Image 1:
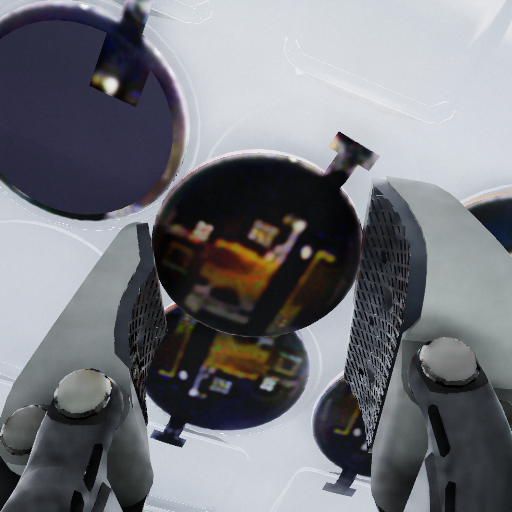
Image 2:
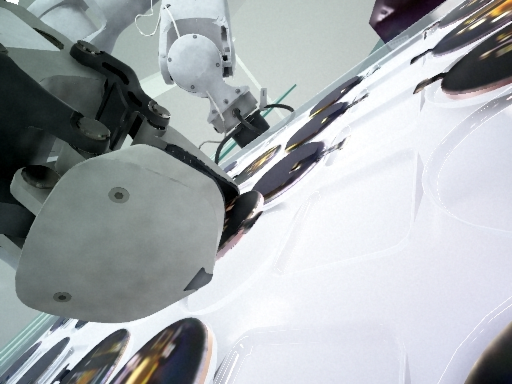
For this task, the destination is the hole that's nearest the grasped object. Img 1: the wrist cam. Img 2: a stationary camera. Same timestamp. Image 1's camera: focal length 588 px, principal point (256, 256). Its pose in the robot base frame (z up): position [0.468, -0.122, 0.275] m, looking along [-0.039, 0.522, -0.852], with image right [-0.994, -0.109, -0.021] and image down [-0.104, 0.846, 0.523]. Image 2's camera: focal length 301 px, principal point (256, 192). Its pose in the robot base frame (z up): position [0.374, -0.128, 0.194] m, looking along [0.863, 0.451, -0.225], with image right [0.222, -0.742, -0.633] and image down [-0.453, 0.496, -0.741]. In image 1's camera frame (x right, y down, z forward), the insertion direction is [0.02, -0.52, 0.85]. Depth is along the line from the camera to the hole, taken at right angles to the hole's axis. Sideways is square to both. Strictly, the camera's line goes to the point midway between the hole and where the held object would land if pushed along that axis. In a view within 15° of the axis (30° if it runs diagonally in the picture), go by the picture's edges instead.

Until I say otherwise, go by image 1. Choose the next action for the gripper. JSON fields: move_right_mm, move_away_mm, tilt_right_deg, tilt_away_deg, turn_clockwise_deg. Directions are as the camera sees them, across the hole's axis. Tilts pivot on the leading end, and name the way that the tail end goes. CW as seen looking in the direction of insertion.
{"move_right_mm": 11.9, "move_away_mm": -7.8, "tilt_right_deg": -1, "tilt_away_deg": 1, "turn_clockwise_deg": 0}

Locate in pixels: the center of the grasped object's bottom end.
(257, 247)

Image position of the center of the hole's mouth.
(310, 204)

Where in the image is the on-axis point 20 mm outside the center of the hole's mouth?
(316, 251)

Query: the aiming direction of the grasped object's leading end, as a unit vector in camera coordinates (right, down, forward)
[0.00, -0.51, 0.86]

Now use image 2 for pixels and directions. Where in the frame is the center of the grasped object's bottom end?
(218, 235)

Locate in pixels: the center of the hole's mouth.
(235, 249)

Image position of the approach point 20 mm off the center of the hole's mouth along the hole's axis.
(196, 207)

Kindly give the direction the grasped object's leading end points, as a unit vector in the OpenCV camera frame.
[0.63, 0.74, 0.25]

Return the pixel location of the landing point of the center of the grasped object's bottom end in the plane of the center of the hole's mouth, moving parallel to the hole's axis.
(225, 243)

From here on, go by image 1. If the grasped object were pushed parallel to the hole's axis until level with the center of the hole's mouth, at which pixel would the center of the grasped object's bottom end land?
(257, 237)

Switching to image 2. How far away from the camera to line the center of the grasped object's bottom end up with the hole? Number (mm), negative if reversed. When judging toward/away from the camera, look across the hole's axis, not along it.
-14.2
